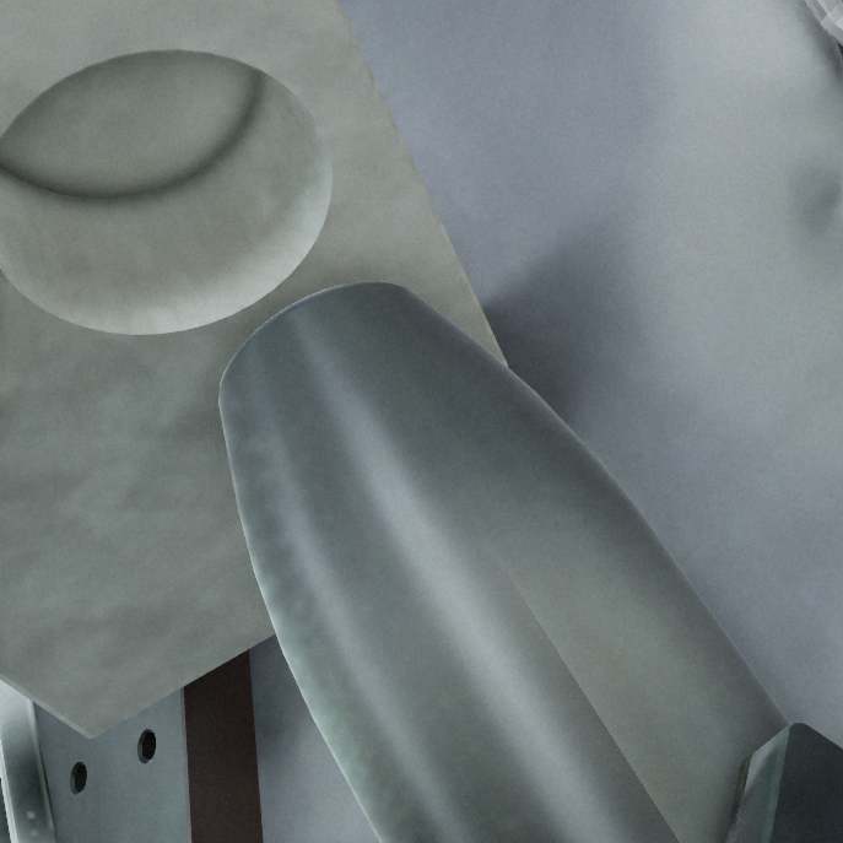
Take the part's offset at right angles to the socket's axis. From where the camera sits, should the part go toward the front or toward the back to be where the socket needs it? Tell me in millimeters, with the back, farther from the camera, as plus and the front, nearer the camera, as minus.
-11.1 mm

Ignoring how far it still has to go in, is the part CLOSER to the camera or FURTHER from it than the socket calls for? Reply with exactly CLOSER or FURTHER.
FURTHER

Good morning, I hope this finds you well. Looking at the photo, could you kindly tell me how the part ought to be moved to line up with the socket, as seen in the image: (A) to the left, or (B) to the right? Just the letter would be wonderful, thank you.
A

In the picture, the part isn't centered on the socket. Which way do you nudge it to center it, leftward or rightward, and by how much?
Leftward, 8.2 mm

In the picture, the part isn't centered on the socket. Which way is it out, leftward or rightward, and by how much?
Rightward, 8.2 mm

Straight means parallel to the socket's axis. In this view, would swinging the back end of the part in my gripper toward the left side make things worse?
No

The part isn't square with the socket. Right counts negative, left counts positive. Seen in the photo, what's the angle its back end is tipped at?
-5°

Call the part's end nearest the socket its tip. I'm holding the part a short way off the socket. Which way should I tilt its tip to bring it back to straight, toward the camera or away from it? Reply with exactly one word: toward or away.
away

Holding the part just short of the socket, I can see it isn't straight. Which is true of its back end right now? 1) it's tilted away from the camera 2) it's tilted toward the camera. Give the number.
1
